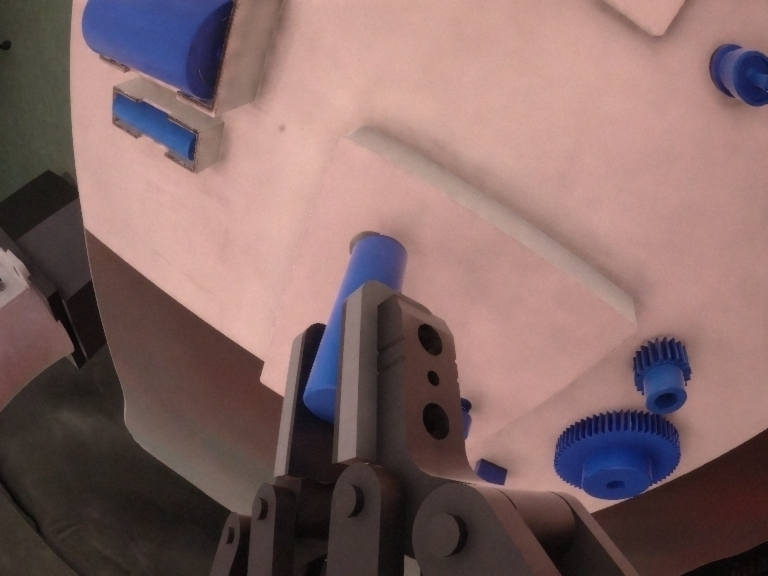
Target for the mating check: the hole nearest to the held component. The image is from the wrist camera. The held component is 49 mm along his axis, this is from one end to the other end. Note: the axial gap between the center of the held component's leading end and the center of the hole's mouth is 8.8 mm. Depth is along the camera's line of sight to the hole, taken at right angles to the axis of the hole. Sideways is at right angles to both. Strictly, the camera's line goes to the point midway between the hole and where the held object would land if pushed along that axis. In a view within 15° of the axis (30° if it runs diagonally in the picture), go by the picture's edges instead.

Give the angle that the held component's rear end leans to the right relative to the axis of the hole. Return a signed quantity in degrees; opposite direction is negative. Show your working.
Leading end at (380, 256)
10 mm back along its center line: (374, 279)
If it were straight, that would be at (366, 276)
The difference has a component of 8.2 px to the right
At about 3.77 px/mm, that's 8.2 / 3.77 = 2.2 mm
Its rear end leans asin(2.2 / 10) = 13° that way, so its leading end points to the left
Answer: 13

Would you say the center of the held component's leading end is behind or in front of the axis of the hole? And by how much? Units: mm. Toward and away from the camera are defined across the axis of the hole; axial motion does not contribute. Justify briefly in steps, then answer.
Leading end at (380, 256), hole at (374, 255)
Gap along the axis ≈ 8.8 mm
Pushed straight in, it lands at (391, 240)
Its miss has a component of 21.7 px toward the viewer
Scale that way ≈ 2.53 px/mm
Offset = 21.7 / 2.53 = 8.6 mm
Answer: 8.6 mm in front

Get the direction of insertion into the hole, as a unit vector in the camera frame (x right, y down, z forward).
[0.36, -0.59, 0.73]

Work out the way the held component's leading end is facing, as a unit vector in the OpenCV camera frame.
[0.16, -0.68, 0.72]

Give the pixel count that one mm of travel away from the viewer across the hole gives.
2.4

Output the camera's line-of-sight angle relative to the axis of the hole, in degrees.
40
